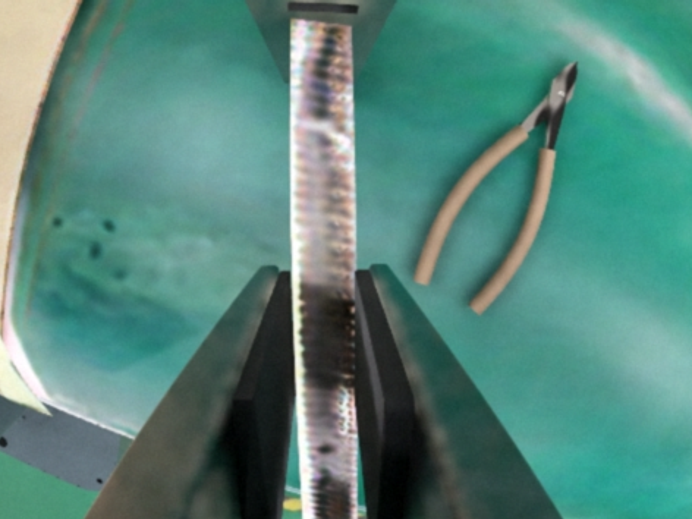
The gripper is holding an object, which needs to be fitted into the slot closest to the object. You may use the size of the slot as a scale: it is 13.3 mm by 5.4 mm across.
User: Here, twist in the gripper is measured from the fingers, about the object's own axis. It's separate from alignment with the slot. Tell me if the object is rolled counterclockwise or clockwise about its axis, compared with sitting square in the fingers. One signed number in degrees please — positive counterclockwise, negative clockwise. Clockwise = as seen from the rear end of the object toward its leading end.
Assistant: -6

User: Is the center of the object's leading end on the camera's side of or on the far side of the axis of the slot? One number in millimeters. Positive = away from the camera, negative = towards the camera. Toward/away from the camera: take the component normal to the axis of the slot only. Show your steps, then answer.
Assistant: Leading end at (320, 22), slot at (322, 7)
Gap along the axis ≈ 0.9 mm
Pushed straight in, it lands at (320, 19)
Its miss has a component of 11.6 px away from the camera
Scale that way ≈ 1.53 px/mm
Offset = 11.6 / 1.53 = 7.6 mm
Final answer: 7.6

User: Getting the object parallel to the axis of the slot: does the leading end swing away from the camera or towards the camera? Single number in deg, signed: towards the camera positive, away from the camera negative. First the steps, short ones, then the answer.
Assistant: If it were straight, the object would be seen about 72° from end-on
It's seen about 66° from end-on
Its rear end leans 72 - 66 = 6° towards the camera, so its leading end points away from the camera
Final answer: 6

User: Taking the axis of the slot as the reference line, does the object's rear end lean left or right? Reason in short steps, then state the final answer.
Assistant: Leading end at (320, 22)
50 mm back along its center line: (321, 258)
If it were straight, that would be at (307, 253)
The difference has a component of 13.5 px right
At about 4.79 px/mm, that's 13.5 / 4.79 = 2.8 mm
Its rear end leans asin(2.8 / 50) = 3° that way, so its leading end points left
Final answer: Right

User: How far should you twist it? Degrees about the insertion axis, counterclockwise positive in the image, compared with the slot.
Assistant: +5
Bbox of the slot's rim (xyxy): [285, 1, 359, 14]
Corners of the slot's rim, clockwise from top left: (285, 1), (359, 5), (357, 14), (287, 10)
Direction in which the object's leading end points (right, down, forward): [0.00, -0.94, -0.34]
